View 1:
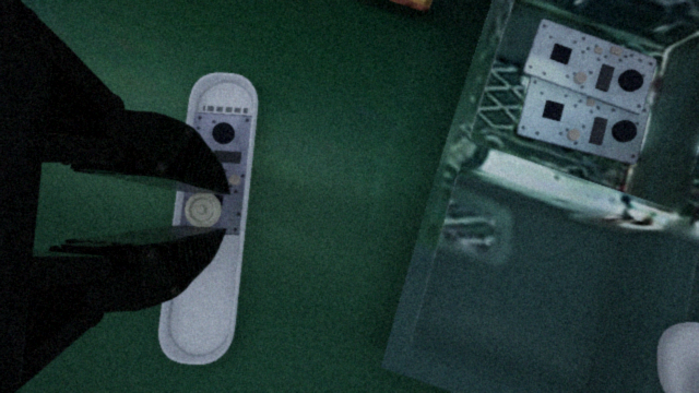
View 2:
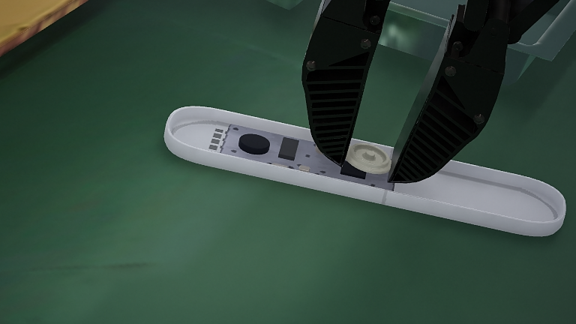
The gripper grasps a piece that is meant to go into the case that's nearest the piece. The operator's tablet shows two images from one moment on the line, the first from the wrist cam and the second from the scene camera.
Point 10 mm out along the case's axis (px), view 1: (201, 208)
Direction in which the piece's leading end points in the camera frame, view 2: [-0.27, 0.83, 0.48]
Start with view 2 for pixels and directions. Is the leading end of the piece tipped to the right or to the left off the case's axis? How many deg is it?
6 deg left
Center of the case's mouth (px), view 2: (366, 164)
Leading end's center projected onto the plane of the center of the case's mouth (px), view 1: (205, 210)
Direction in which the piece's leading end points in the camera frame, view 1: [0.02, 0.05, 1.00]
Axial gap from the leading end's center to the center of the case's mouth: 3 mm
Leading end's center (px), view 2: (367, 160)
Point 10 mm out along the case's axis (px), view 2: (371, 140)
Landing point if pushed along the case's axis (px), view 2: (366, 166)
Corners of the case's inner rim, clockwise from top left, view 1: (195, 74), (256, 78), (226, 362), (157, 357)
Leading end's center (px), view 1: (203, 209)
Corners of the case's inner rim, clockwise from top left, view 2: (180, 102), (560, 185), (560, 228), (164, 141)
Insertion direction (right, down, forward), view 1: [-0.01, 0.14, 0.99]
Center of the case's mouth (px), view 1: (209, 210)
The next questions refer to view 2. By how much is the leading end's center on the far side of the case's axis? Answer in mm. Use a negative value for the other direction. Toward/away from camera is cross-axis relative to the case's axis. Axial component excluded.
-2
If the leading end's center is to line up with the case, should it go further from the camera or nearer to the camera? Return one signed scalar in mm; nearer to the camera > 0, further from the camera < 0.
-2
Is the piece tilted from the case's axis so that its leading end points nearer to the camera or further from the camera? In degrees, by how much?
1 deg further
